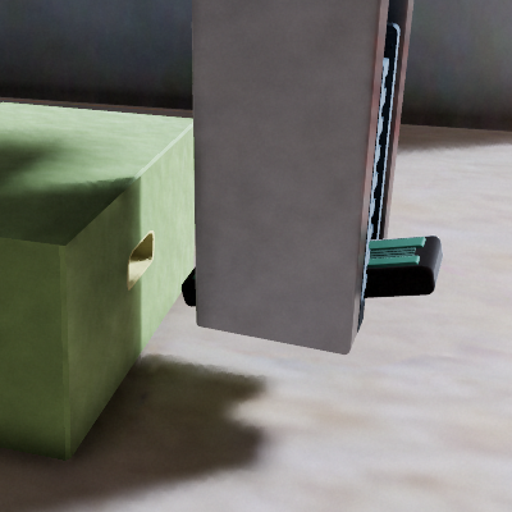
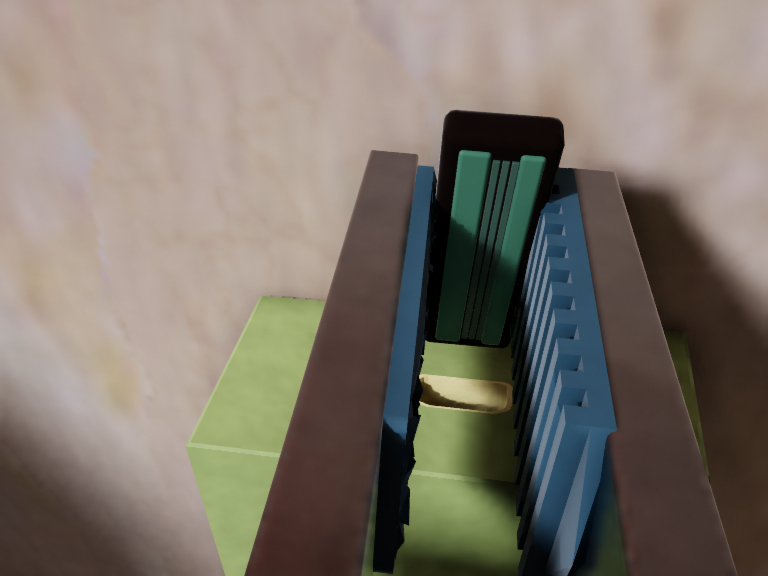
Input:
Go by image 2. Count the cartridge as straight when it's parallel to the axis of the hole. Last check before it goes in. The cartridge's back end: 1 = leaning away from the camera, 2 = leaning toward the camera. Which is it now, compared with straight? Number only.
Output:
2
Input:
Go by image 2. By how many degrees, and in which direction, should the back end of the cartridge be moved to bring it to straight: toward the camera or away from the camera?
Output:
15°, away from the camera
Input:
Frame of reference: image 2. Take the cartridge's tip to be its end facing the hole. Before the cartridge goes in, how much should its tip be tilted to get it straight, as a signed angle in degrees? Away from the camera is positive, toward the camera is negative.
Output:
-15°
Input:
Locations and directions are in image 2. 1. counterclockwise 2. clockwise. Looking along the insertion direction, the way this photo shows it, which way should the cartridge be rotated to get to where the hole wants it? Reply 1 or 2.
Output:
2
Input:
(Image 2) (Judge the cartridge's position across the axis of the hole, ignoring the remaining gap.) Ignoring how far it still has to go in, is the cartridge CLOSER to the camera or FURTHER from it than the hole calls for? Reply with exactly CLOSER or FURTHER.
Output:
FURTHER
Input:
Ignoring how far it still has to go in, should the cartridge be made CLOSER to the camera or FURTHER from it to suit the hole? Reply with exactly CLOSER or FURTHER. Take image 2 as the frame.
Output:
CLOSER
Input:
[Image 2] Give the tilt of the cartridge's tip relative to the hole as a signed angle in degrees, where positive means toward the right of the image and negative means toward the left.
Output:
-5°
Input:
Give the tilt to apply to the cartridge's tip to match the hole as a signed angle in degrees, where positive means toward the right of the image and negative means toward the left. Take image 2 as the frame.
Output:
+5°
